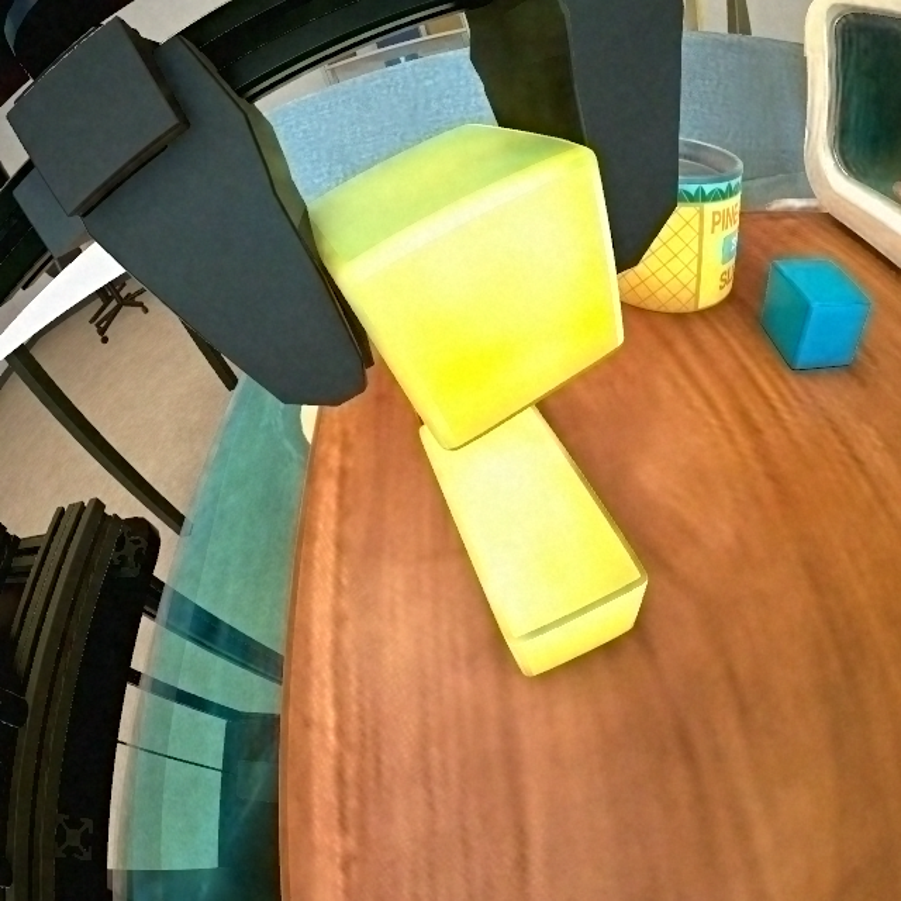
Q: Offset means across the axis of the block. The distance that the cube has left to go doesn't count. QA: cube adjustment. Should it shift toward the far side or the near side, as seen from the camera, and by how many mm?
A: Near side, 0.6 mm
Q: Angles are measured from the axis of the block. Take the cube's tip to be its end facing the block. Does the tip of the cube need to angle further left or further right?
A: Further left
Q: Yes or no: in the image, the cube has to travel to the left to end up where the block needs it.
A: Yes
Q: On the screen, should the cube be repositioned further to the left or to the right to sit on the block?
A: It should be repositioned further to the left.
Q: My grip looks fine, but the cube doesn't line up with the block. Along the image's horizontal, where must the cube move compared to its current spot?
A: To the left of it.
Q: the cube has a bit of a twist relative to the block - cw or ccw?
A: ccw
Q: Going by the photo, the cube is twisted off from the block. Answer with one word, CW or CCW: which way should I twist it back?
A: CW
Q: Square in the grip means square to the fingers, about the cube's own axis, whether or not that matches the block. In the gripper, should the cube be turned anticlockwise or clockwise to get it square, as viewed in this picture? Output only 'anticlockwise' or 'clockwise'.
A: clockwise
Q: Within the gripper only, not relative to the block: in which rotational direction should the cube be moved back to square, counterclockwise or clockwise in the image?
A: Clockwise
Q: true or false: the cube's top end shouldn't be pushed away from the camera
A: false
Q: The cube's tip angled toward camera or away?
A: away
